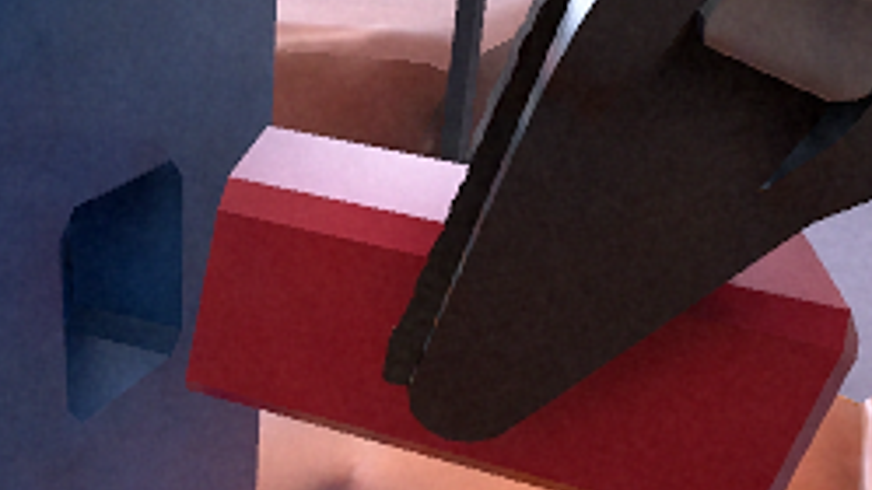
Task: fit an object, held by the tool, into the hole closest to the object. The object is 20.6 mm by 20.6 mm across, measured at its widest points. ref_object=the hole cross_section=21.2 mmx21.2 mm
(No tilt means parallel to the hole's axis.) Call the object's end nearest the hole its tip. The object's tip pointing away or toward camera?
toward
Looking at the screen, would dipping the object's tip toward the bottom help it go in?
Yes
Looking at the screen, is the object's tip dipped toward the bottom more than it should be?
No
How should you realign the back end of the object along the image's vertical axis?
Tilt it up
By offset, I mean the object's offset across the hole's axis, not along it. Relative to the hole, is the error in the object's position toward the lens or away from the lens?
Away from the lens
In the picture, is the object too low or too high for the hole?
It's too high in the picture.
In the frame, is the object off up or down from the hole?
up
